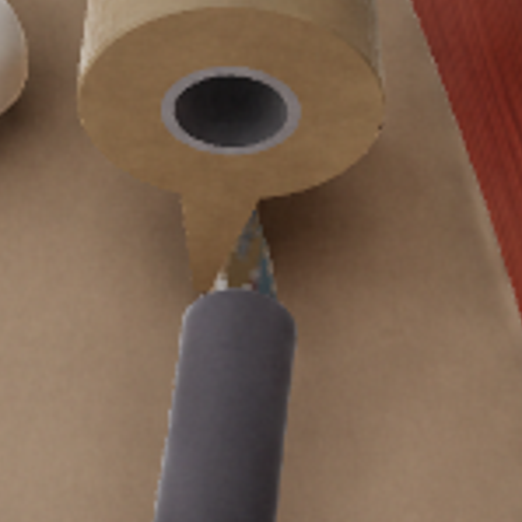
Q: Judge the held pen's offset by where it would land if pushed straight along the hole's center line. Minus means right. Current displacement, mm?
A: -2.9 mm
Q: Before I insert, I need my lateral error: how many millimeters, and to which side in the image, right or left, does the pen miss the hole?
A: 2.9 mm, right
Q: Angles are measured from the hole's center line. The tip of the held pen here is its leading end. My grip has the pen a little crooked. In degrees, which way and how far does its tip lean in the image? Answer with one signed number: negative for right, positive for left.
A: -5°
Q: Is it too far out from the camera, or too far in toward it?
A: Too far out from the camera, 1.8 mm.
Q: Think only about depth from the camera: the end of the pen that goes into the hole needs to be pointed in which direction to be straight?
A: Toward the camera
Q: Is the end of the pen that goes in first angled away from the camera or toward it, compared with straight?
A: away
